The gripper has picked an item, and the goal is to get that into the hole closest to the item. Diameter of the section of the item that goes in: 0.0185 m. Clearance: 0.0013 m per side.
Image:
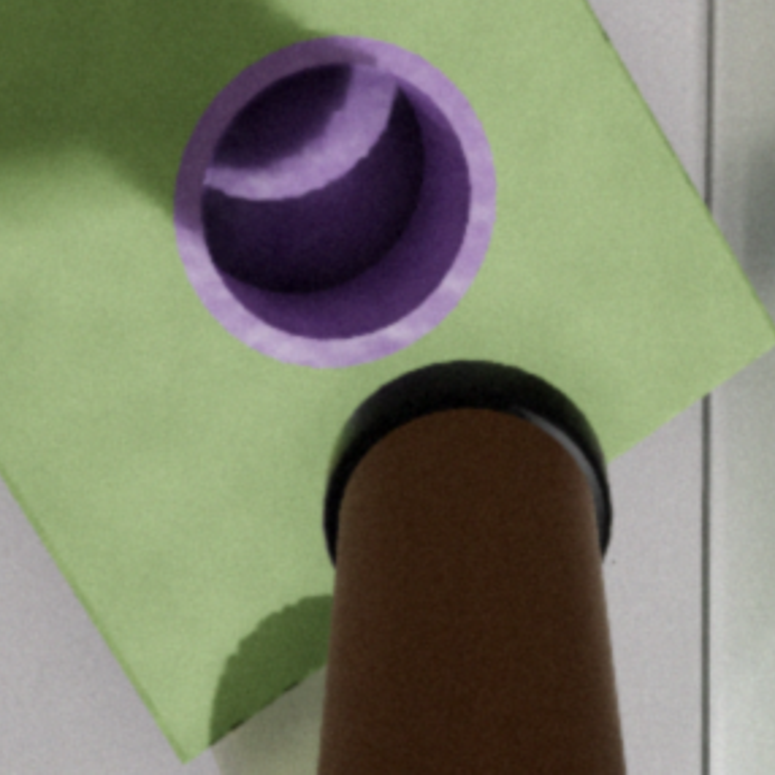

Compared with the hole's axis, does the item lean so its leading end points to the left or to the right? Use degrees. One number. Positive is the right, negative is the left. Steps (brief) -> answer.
Leading end at (466, 483)
20 mm back along its center line: (474, 679)
If it were straight, that would be at (558, 596)
The difference has a component of 78.3 px to the left
At about 17.0 px/mm, that's 78.3 / 17.0 = 4.6 mm
Its tail end leans asin(4.6 / 20) = 13° that way, so its leading end points to the right
Answer: +13
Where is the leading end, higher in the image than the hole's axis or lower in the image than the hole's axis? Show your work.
Leading end at (466, 483), hole at (338, 201)
Gap along the axis ≈ 26.8 mm
Pushed straight in, it lands at (376, 372)
Its miss has a component of 173.5 px toward the bottom of the picture
Scale that way ≈ 12.98 px/mm
Offset = 173.5 / 12.98 = 13.4 mm
Answer: Lower
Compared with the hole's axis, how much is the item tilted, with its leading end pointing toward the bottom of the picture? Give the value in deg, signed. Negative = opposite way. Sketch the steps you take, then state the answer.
Leading end at (466, 483)
20 mm back along its center line: (474, 679)
If it were straight, that would be at (558, 596)
The difference has a component of 83.3 px toward the bottom of the picture
At about 17.69 px/mm, that's 83.3 / 17.69 = 4.7 mm
Its tail end leans asin(4.7 / 20) = 14° that way, so its leading end points toward the top of the picture
Answer: -14
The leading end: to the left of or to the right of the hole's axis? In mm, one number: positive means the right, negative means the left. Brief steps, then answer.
Leading end at (466, 483), hole at (338, 201)
Gap along the axis ≈ 26.8 mm
Pushed straight in, it lands at (376, 372)
Its miss has a component of 38.3 px to the right
Scale that way ≈ 12.68 px/mm
Offset = 38.3 / 12.68 = 3.0 mm
Answer: +3.0
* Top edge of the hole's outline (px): (338, 62)
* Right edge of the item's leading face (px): (608, 490)
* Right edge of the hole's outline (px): (471, 195)
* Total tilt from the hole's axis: 19 degrees
